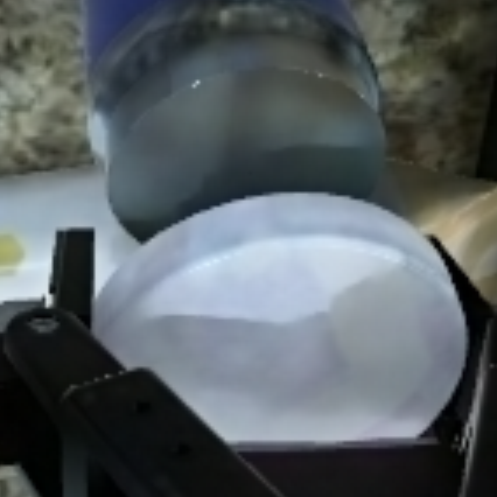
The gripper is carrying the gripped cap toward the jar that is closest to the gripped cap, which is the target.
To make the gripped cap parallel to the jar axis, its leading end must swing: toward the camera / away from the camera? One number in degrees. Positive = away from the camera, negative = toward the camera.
-12.0
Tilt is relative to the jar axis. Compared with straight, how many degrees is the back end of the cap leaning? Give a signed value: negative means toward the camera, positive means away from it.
-12.0°
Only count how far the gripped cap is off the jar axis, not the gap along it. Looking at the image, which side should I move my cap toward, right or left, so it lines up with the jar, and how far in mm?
Right, 3 mm
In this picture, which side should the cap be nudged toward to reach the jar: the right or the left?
It should be nudged toward the right.
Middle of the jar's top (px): [249, 178]
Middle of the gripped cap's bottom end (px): [271, 344]
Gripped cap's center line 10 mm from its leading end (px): [279, 387]
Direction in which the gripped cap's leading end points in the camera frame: [-0.02, -0.63, 0.77]
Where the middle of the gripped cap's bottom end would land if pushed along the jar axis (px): [236, 181]
